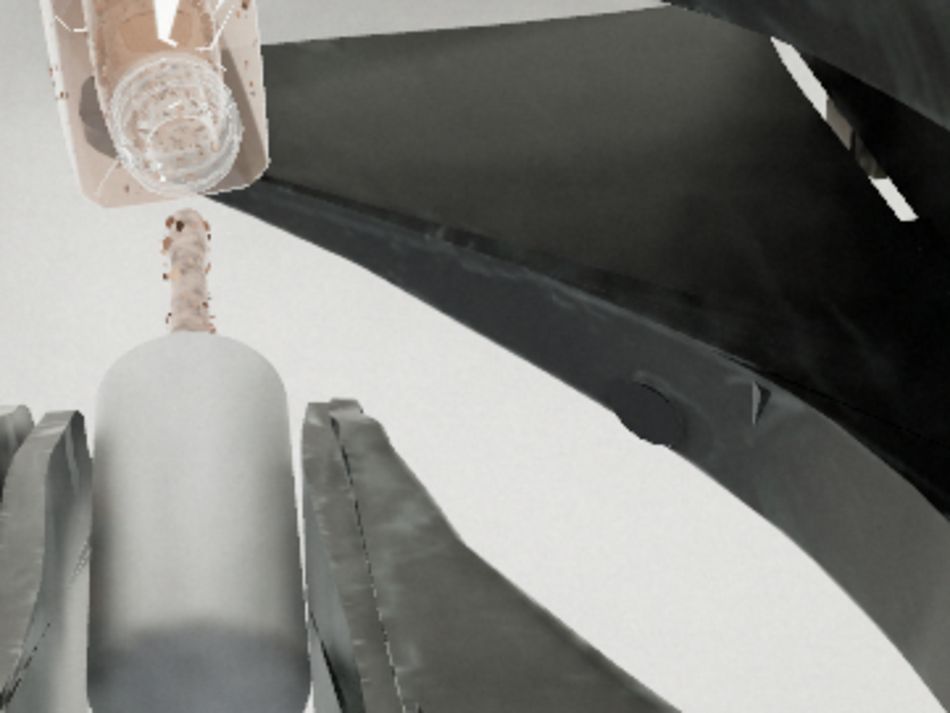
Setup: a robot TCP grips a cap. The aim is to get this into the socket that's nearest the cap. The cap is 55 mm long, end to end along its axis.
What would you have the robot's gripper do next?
Swing the cap's rear end 7° right, pivoting on its leading end. Move the cap 1.4 mm right and 0.8 mm to the far side. Then slide it straight in.
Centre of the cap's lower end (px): (185, 223)
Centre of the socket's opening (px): (182, 149)
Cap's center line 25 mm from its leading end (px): (190, 410)
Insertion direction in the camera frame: [-0.17, -0.55, 0.82]
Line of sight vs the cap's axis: 35°
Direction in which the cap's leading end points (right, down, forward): [-0.05, -0.60, 0.80]
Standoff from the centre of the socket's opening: 13.8 mm
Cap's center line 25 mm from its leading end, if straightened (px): (228, 394)
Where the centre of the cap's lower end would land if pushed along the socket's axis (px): (165, 145)
